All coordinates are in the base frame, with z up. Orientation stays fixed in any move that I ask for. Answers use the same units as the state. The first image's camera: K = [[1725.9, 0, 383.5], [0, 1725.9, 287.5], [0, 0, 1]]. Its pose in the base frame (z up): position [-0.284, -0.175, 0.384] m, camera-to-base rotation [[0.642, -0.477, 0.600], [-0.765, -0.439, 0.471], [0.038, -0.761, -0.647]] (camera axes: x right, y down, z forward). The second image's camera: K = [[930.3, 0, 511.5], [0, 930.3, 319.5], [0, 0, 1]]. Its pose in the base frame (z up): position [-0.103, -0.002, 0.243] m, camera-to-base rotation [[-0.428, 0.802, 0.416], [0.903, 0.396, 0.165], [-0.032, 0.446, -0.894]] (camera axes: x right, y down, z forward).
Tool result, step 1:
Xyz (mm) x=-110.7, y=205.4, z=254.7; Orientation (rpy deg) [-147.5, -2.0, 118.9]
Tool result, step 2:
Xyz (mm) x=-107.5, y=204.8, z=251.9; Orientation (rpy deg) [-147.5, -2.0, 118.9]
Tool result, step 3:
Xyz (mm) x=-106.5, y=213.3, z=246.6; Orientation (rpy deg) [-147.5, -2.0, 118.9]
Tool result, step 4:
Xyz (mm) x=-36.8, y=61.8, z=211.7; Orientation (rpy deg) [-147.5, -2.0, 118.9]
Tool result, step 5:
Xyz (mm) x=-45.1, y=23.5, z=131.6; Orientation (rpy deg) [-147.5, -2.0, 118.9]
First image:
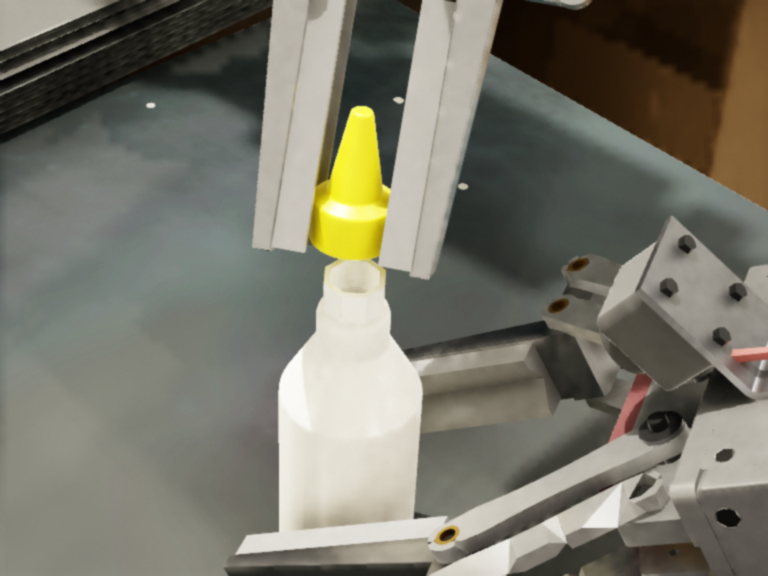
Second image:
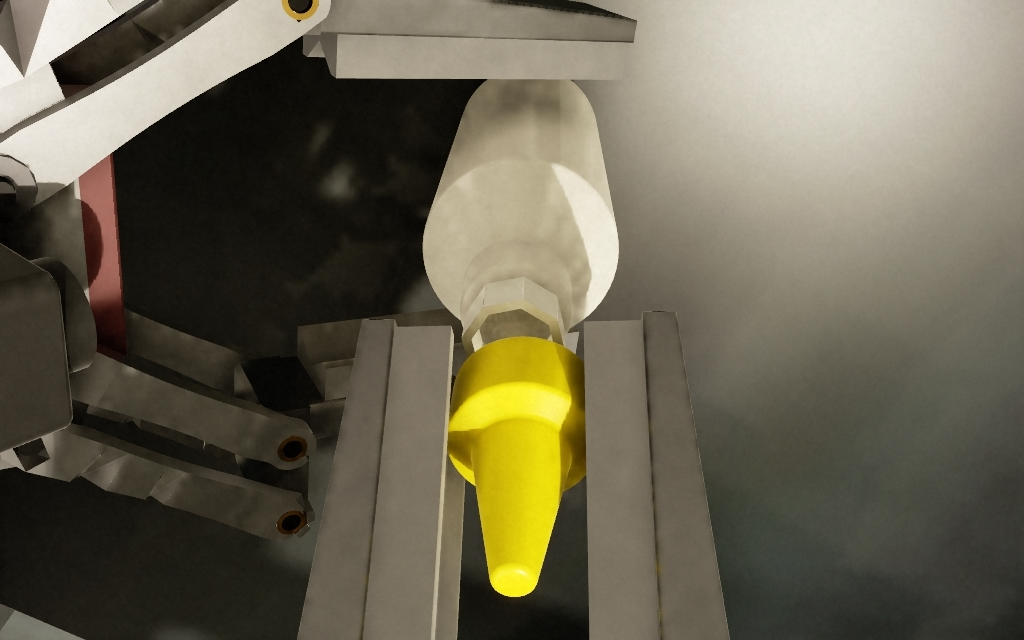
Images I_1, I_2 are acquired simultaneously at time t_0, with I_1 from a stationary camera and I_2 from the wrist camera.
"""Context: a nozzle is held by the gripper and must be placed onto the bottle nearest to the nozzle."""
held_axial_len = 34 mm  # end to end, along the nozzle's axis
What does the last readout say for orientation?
[-147.5, -2.0, 118.9]
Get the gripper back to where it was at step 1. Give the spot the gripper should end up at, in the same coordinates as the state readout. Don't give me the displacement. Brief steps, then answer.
Now at x=-45.1, y=23.5, z=131.6
Move by x=-65.6, y=181.9, z=123.1
x: -45.1 - 65.6 = -110.7
y: 23.5 + 181.9 = 205.4
z: 131.6 + 123.1 = 254.7
Answer: x=-110.7, y=205.4, z=254.7
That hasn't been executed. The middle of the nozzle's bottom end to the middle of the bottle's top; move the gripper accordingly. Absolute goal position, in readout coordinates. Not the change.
x=-46.4, y=20.8, z=122.4
